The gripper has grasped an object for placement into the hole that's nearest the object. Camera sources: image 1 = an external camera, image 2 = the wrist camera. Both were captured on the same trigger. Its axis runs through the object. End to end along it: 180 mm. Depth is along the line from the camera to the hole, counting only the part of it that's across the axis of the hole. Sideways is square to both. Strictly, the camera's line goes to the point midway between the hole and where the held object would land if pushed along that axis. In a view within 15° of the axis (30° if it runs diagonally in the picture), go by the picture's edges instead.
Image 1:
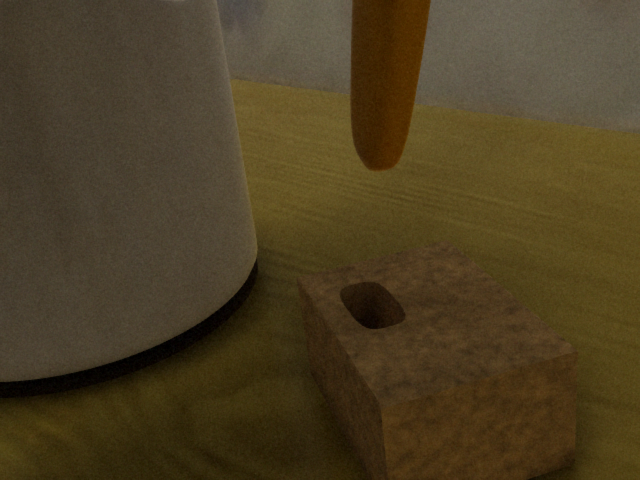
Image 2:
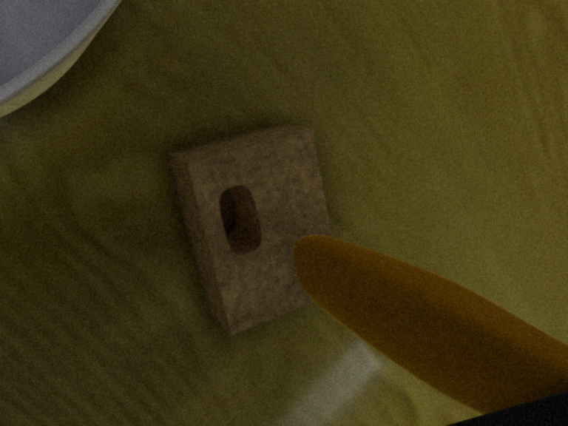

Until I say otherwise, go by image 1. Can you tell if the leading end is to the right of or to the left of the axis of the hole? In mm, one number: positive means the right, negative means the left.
3.7

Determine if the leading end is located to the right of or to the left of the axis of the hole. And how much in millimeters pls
Right, 3.7 mm

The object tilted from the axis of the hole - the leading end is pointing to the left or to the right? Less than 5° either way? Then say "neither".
Left

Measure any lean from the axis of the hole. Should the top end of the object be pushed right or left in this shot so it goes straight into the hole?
Left.

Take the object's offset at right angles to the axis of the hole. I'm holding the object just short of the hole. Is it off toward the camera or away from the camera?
It's off toward the camera.

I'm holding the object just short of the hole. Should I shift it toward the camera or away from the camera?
I should shift it away from the camera.

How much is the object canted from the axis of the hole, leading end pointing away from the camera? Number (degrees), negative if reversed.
3

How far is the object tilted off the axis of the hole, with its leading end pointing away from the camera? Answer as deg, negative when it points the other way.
3

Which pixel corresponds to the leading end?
[374, 166]

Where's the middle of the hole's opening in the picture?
[371, 304]

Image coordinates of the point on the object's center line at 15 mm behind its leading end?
[380, 98]

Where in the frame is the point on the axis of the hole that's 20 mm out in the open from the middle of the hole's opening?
[363, 227]

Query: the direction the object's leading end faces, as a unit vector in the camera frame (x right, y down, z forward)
[-0.05, 0.88, 0.47]

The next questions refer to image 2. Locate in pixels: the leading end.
[299, 258]

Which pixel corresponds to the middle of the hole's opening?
[240, 220]

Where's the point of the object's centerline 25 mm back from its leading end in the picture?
[364, 293]

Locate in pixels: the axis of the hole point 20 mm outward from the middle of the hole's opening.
[264, 235]

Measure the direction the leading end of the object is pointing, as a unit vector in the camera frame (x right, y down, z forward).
[-0.55, -0.24, 0.80]

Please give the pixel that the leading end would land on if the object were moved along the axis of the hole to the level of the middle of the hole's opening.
[251, 228]

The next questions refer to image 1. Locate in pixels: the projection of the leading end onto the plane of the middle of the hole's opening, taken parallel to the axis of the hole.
[387, 308]

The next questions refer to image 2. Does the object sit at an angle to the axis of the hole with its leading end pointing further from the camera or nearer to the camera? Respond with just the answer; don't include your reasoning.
Nearer

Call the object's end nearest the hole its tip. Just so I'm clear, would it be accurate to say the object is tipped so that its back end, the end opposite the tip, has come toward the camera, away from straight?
No
